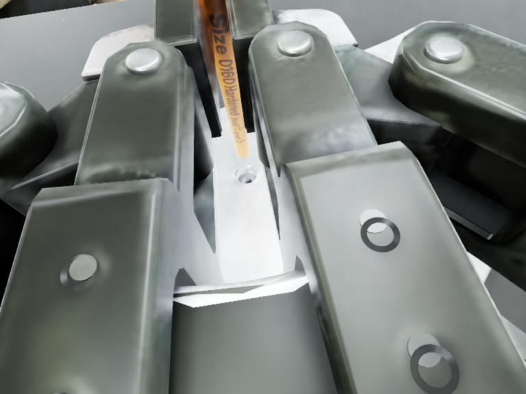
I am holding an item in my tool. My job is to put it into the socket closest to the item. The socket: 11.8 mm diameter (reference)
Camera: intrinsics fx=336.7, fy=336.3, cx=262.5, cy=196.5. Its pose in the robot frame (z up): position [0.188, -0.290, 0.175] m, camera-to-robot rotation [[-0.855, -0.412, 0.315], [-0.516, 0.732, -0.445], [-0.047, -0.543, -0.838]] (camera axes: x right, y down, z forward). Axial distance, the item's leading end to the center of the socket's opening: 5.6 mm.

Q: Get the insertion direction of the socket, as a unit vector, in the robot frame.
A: [0.00, 0.00, -1.00]
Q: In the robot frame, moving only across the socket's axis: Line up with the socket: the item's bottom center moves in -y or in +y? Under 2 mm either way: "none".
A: +y
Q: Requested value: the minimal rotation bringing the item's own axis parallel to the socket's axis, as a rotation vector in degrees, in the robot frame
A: [17, 13, 0]
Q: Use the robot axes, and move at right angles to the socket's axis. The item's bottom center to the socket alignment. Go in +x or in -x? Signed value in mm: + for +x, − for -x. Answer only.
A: -4.6
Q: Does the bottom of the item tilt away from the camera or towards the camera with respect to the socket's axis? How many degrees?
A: away, 21.2°
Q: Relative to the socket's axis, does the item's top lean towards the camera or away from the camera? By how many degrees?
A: towards, 21.2°
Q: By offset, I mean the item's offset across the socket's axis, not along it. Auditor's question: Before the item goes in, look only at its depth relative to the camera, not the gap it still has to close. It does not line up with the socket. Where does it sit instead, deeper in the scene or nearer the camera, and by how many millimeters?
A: Deeper in the scene, 7.4 mm
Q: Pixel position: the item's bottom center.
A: (244, 158)
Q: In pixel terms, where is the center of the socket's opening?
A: (246, 174)
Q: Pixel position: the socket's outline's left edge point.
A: (236, 175)
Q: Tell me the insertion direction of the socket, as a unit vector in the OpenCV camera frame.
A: [0.05, 0.54, 0.84]
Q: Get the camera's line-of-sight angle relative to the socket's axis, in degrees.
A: 37.2°
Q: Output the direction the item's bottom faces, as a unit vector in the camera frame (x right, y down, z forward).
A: [0.00, 0.21, 0.98]
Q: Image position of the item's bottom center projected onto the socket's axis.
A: (245, 168)
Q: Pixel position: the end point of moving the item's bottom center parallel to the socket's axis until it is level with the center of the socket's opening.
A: (245, 164)
